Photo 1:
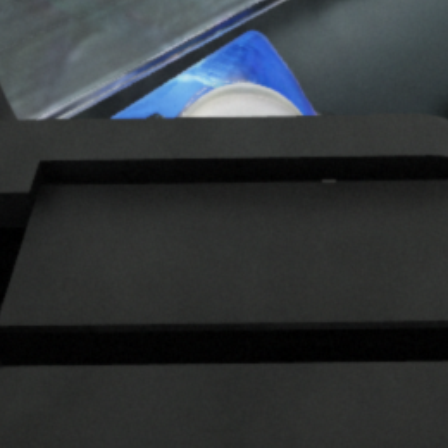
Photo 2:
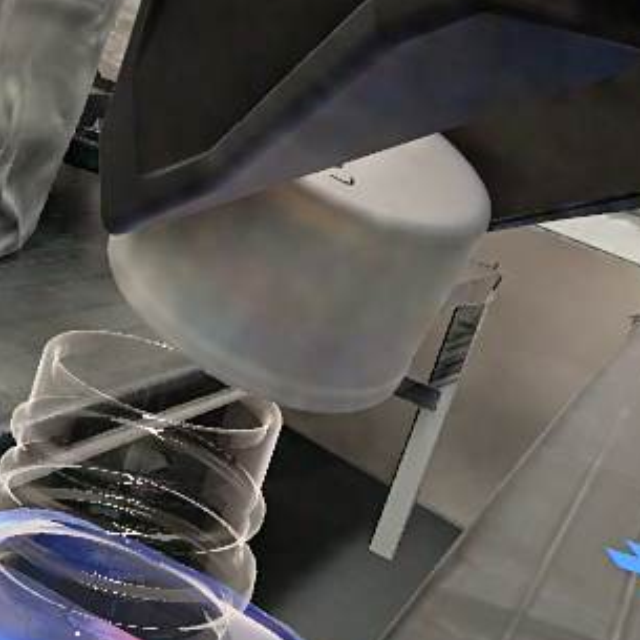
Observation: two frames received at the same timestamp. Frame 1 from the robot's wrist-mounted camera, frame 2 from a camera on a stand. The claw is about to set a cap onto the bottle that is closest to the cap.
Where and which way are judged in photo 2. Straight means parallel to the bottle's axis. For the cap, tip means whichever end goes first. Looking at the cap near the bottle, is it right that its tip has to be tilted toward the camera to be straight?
Yes
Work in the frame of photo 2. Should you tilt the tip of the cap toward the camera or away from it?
toward
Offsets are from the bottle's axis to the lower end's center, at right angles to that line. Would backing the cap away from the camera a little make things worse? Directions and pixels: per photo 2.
No
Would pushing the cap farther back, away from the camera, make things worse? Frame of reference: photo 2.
No
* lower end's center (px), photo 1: (243, 171)
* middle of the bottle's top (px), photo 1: (230, 139)
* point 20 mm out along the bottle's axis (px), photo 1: (236, 121)
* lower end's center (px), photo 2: (258, 300)
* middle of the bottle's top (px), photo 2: (165, 377)
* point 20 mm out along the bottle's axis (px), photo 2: (213, 235)
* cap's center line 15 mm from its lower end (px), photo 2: (310, 204)
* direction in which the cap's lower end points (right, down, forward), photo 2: [-0.42, 0.80, 0.43]
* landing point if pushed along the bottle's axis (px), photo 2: (219, 411)
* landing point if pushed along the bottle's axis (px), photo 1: (238, 181)
